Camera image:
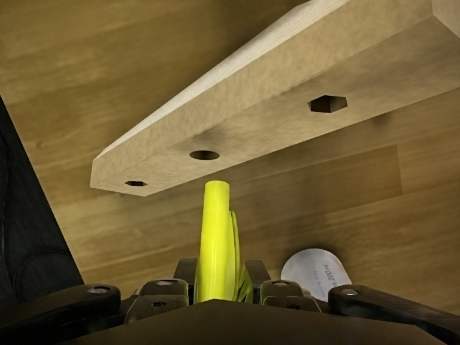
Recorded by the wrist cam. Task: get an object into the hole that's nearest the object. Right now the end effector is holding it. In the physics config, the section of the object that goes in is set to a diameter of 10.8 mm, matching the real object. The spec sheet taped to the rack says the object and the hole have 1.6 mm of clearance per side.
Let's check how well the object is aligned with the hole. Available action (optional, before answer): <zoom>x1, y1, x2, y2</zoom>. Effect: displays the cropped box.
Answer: <zoom>150, 140, 300, 290</zoom>
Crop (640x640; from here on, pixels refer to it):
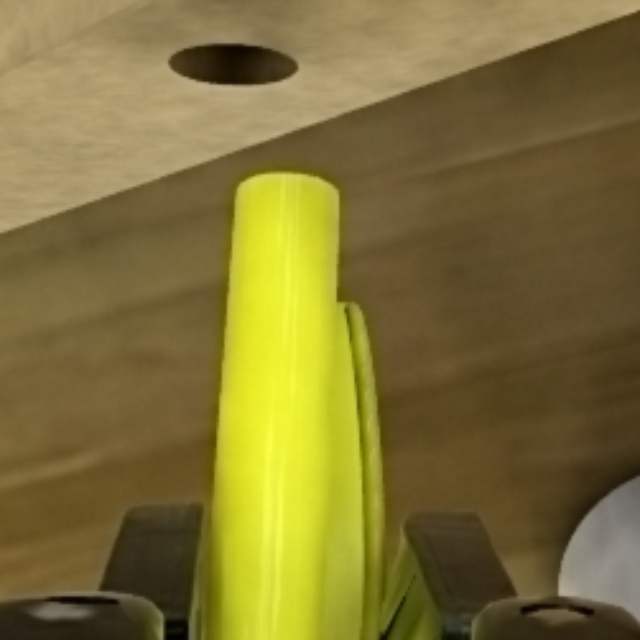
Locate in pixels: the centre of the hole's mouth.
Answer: (233, 65)
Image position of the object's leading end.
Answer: (287, 192)
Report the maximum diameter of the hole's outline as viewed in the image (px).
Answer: 130 px
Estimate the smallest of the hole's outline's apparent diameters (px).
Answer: 41 px
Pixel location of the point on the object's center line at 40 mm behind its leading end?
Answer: (270, 586)
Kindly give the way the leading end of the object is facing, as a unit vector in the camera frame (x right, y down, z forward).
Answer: [0.03, -0.90, 0.43]
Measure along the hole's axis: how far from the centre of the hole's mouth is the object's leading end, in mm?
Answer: 15.0 mm
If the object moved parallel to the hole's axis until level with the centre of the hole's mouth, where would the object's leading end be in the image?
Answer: (291, 54)
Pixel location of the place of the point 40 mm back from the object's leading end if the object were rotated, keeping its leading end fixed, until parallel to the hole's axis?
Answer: (276, 594)
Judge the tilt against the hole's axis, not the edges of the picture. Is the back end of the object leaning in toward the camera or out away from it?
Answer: toward
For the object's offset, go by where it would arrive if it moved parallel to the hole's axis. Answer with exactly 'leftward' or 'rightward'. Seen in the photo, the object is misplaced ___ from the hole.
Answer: rightward
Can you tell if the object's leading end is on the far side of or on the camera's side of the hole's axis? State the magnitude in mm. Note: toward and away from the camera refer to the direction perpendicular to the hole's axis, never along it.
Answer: camera's side, 4.3 mm
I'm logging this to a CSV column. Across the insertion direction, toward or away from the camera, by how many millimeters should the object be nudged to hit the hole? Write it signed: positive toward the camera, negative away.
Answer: -4.3
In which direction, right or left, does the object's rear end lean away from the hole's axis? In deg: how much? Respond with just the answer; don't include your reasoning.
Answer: left, 1°
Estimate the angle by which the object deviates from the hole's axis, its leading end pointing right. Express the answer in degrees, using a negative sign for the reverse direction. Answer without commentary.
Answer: 1
